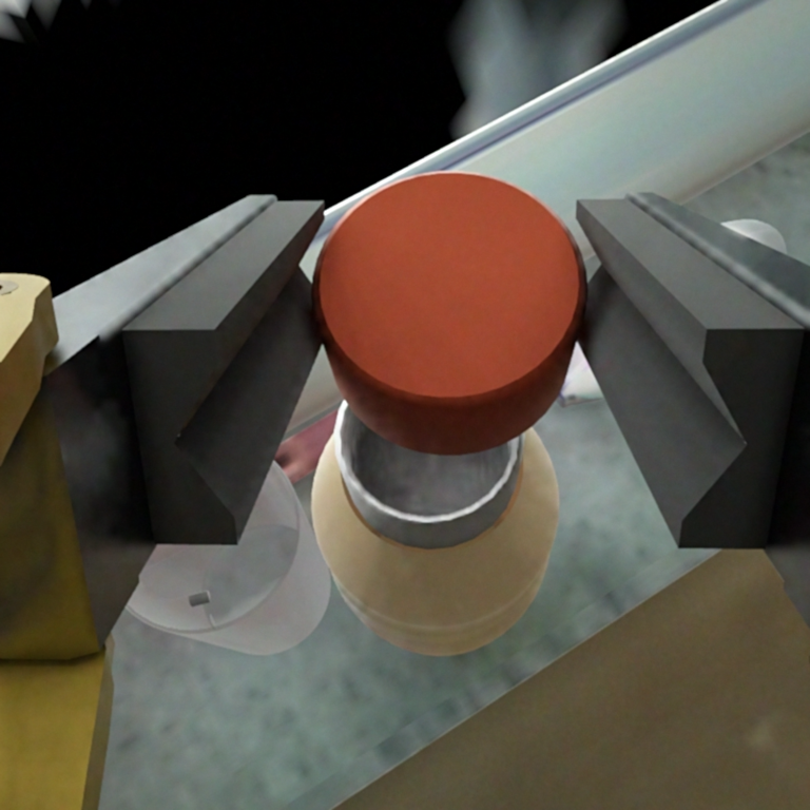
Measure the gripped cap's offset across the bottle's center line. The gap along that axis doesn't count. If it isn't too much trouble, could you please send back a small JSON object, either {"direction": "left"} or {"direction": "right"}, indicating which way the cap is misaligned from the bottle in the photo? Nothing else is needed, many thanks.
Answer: {"direction": "right"}
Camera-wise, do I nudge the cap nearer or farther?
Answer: nearer
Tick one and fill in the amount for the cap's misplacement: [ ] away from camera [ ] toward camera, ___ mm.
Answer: Away from camera, 7.4 mm
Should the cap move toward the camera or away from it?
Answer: toward
